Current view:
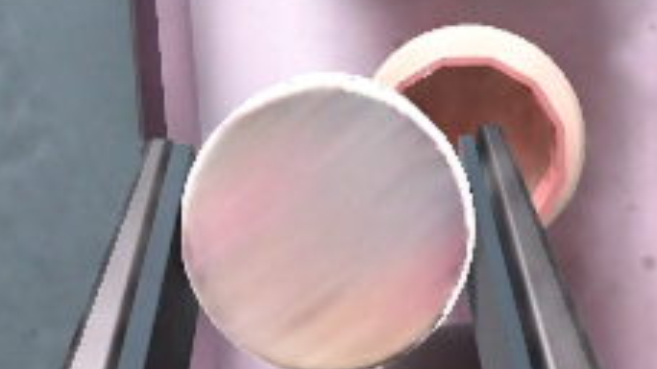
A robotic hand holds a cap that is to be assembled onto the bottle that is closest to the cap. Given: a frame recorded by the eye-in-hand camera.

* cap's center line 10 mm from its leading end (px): [328, 213]
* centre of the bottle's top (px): [468, 152]
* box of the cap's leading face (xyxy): [202, 73, 456, 329]
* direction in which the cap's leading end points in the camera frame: [0.00, 0.05, 1.00]
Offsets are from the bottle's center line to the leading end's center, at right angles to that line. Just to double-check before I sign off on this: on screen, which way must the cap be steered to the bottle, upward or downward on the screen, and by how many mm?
Upward, 5.7 mm
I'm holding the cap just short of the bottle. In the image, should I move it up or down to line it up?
up
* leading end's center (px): [329, 200]
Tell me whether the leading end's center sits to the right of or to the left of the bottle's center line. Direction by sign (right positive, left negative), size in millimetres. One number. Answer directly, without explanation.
-22.1
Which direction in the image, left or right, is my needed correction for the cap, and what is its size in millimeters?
Right, 22.1 mm
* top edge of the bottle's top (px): [467, 55]
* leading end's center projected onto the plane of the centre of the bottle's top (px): [348, 180]
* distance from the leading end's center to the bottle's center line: 22.9 mm
